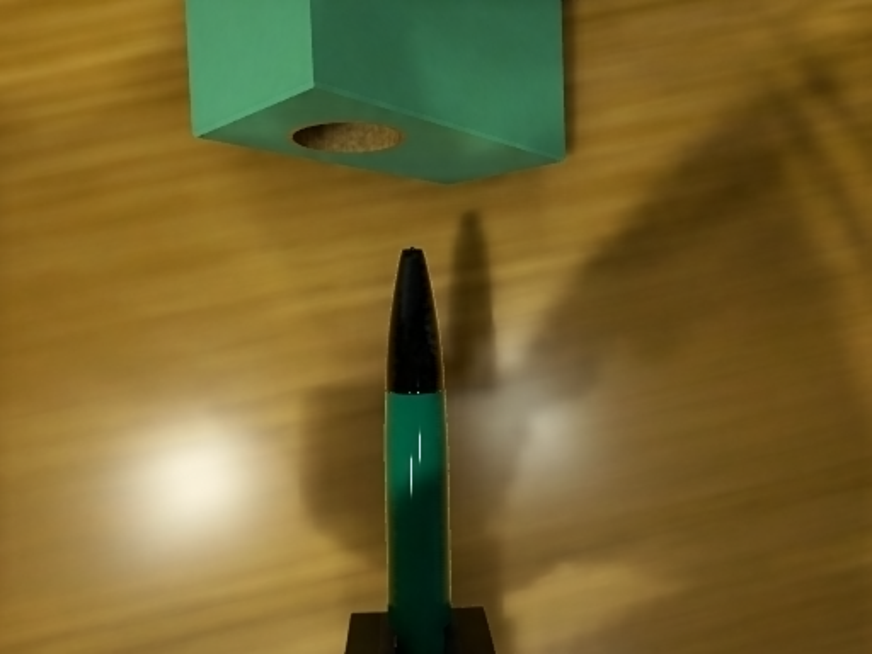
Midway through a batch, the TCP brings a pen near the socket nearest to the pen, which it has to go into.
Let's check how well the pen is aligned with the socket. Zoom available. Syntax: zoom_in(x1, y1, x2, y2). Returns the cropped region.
zoom_in(160, 70, 650, 560)
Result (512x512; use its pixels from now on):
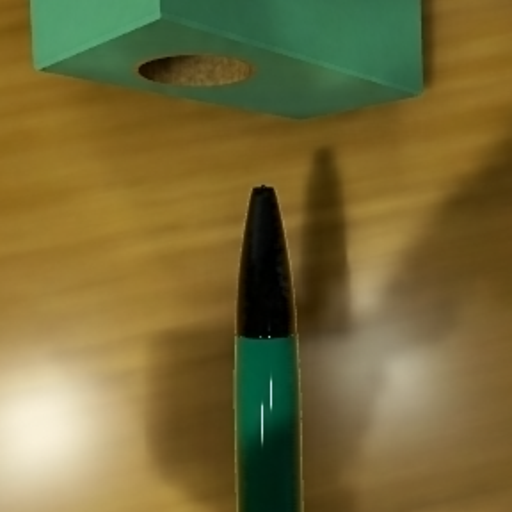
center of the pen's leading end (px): (263, 185)
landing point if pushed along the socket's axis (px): (259, 78)
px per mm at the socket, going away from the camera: 2.0

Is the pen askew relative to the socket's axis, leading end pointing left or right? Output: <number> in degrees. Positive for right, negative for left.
1

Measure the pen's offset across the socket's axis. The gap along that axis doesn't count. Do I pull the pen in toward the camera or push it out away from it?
Pull it in toward the camera, 4.0 mm.

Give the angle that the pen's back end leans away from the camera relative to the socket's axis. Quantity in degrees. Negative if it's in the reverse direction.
1
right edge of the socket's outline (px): (252, 71)
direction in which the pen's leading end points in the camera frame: [-0.02, -1.00, -0.05]
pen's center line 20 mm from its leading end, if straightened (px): (268, 317)
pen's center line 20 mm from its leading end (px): (265, 317)
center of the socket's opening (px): (195, 72)
